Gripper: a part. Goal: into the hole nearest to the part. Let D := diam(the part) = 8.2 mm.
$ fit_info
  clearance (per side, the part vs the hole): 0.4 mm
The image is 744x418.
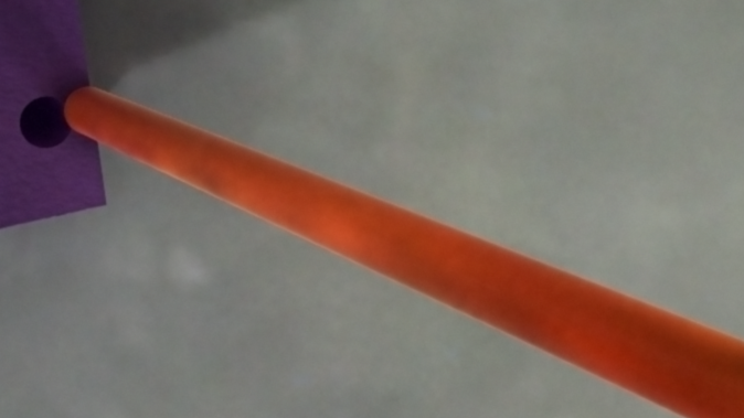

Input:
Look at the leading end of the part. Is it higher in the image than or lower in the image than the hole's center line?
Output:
Higher
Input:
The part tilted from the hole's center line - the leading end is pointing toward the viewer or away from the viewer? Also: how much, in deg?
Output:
Away, 1°
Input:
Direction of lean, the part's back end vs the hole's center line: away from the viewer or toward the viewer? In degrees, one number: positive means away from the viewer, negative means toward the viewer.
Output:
-1
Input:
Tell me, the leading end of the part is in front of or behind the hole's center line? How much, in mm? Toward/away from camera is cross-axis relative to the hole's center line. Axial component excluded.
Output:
Behind, 4.4 mm
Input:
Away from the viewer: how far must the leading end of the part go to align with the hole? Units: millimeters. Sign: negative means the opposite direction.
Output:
-4.4
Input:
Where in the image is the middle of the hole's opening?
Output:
[46, 122]
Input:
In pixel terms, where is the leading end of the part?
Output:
[87, 109]
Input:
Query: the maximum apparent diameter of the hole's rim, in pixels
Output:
53 px
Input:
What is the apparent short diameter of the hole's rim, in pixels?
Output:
51 px
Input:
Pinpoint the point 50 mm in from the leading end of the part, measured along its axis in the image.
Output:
[212, 163]
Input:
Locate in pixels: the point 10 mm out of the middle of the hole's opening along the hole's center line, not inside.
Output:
[68, 131]
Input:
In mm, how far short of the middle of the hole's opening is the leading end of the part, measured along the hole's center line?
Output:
3.2 mm
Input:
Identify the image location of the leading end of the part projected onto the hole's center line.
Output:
[53, 125]
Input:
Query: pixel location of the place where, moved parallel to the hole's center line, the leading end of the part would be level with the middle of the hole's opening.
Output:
[80, 107]
